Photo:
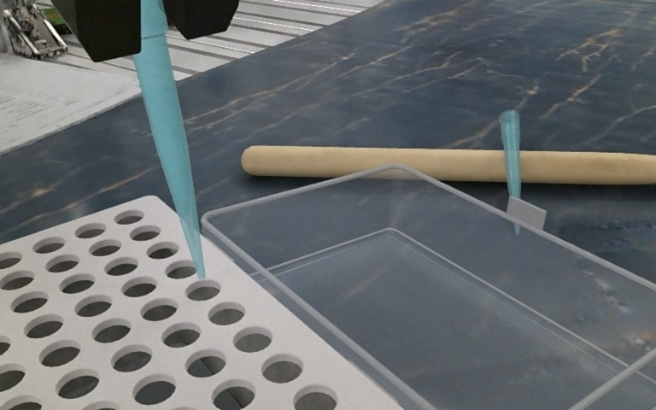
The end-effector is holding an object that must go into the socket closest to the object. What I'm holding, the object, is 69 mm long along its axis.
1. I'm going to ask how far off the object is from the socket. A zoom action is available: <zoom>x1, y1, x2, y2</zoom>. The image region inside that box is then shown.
<zoom>130, 170, 300, 340</zoom>
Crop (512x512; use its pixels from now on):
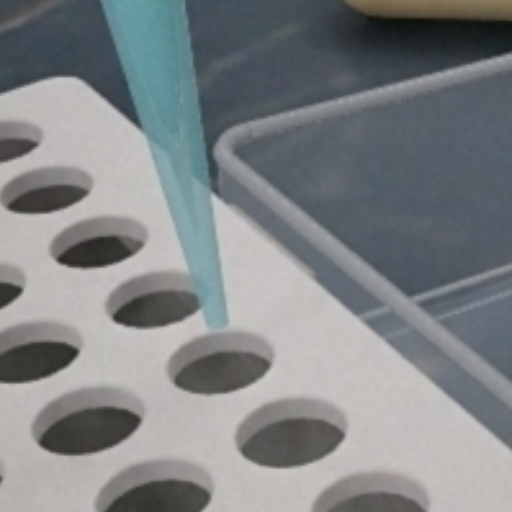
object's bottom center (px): [218, 324]
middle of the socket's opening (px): [220, 360]
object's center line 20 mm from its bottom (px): [160, 75]
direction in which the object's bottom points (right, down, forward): [0.12, 0.91, 0.40]
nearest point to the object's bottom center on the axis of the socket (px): [215, 327]
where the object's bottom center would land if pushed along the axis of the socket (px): [223, 358]

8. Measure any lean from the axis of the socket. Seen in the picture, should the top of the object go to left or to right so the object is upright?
right

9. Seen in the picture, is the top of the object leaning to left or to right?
left

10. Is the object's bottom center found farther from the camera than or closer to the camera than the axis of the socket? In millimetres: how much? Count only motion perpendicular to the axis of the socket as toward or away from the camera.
0 mm

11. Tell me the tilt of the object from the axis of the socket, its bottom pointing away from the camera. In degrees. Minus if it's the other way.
-7

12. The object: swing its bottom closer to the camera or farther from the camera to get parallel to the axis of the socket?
farther
